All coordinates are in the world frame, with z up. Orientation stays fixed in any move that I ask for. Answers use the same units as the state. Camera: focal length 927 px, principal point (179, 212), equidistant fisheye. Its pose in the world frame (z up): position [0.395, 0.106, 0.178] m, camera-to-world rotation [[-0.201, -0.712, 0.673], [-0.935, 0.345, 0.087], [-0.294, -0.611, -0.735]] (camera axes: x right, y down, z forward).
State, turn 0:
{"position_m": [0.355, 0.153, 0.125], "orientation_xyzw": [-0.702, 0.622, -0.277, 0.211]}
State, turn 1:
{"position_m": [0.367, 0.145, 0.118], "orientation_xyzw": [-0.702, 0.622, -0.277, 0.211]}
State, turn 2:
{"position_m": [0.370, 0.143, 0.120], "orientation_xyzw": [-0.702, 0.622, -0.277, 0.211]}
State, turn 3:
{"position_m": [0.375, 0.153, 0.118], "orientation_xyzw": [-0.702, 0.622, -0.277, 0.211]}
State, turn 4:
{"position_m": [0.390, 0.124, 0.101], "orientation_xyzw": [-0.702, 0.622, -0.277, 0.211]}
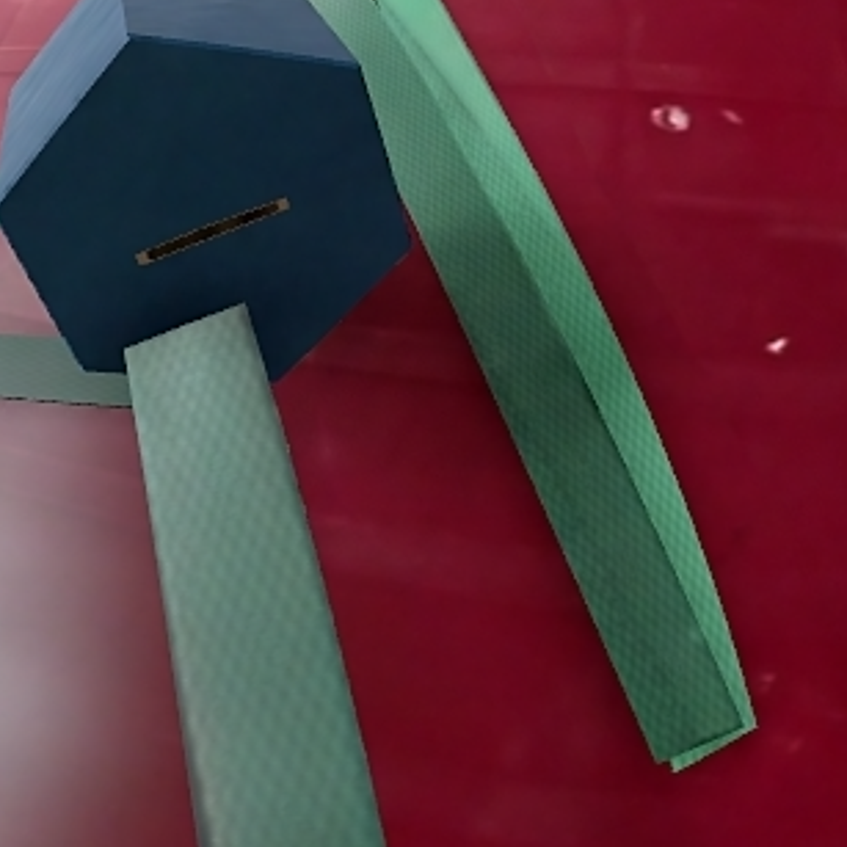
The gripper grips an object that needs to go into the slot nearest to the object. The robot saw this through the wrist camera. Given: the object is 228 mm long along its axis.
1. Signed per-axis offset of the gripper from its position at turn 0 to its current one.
[0.035, -0.029, -0.024]
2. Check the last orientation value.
[-0.702, 0.622, -0.277, 0.211]
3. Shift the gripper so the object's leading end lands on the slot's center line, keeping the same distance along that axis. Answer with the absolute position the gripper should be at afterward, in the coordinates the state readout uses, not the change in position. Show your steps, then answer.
Now at [0.390, 0.124, 0.101]
Move by [0.002, -0.007, 0.007]
x: 0.390 + 0.002 = 0.392
y: 0.124 - 0.007 = 0.117
z: 0.101 + 0.007 = 0.108
Answer: [0.392, 0.117, 0.108]
